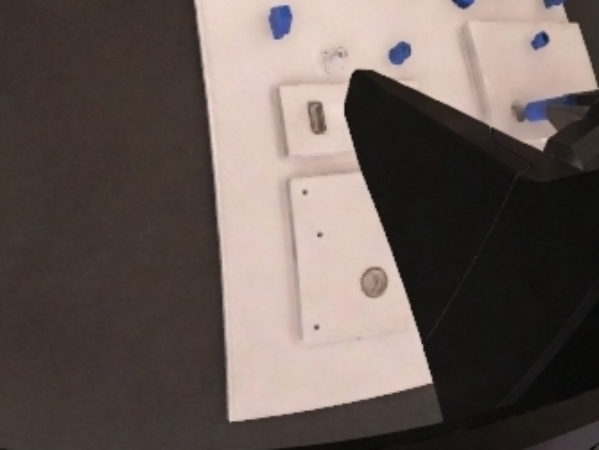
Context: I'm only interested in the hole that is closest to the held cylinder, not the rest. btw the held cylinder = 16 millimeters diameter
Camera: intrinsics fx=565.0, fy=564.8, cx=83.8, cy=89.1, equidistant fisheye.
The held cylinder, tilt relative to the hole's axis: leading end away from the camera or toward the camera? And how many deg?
Unclear from this view: somewhere between 12 degrees toward and 20 degrees away. I'd look again from closer, or from another side.

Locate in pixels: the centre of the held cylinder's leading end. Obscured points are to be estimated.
(531, 112)

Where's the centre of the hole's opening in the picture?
(519, 111)

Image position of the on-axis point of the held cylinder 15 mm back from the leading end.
(543, 110)

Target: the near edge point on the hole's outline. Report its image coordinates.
(512, 114)

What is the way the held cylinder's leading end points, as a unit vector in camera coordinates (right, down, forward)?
[0.05, 0.13, 0.99]

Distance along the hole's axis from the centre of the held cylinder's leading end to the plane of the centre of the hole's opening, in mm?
12 mm

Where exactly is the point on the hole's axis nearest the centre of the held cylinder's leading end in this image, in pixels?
(527, 106)

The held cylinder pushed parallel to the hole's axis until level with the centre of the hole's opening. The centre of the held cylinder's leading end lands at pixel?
(522, 116)
